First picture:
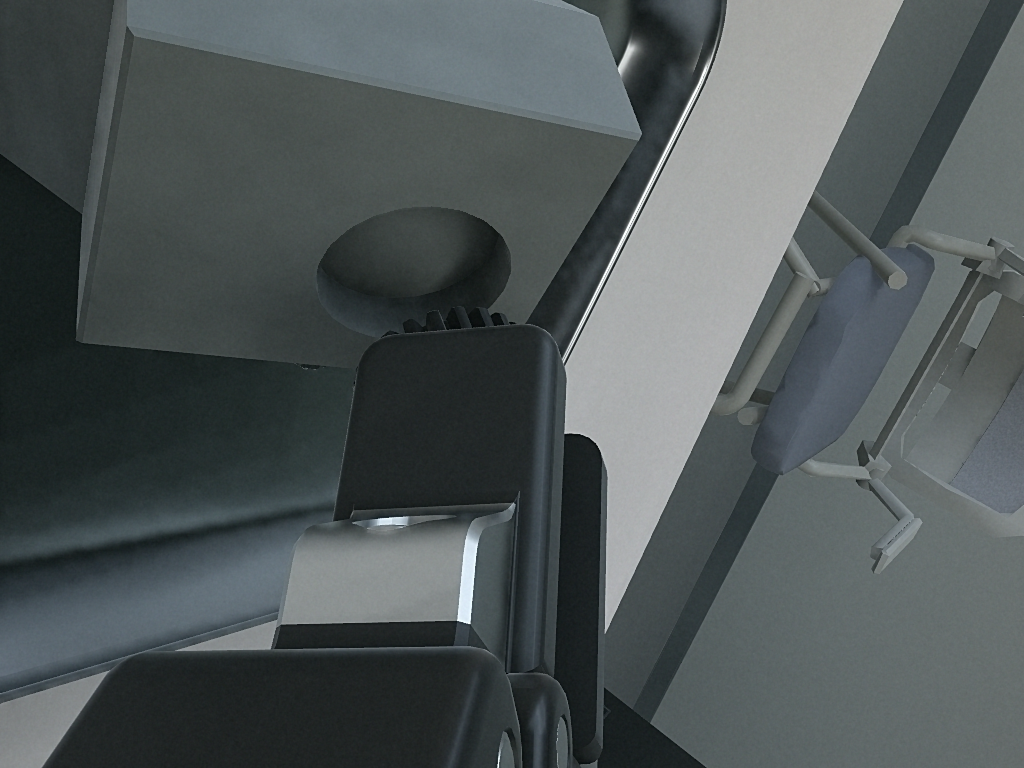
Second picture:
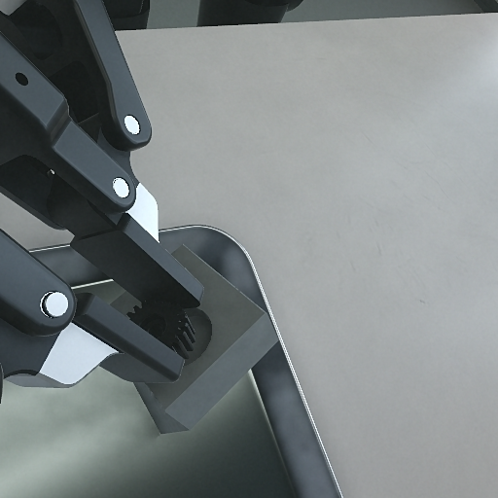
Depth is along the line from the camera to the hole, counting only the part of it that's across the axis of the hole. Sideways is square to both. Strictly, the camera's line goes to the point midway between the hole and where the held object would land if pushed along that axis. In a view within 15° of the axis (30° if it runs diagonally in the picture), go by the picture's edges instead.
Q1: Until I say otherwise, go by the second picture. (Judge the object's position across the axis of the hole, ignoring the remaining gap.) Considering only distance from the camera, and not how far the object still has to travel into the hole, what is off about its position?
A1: It is too close to the camera
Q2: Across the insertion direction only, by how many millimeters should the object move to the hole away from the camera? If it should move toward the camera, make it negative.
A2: +3.9 mm
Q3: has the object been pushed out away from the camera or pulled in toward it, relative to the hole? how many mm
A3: pulled in toward the camera, 3.9 mm
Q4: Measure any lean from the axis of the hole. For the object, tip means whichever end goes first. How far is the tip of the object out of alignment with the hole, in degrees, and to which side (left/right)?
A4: 4.8 degrees, left
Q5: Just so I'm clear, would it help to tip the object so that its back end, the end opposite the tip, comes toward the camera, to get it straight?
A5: No
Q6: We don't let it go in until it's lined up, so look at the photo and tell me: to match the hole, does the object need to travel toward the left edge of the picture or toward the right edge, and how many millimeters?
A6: Toward the right edge, 5.9 mm
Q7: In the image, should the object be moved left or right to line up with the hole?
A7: Right
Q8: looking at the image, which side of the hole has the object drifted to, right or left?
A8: left
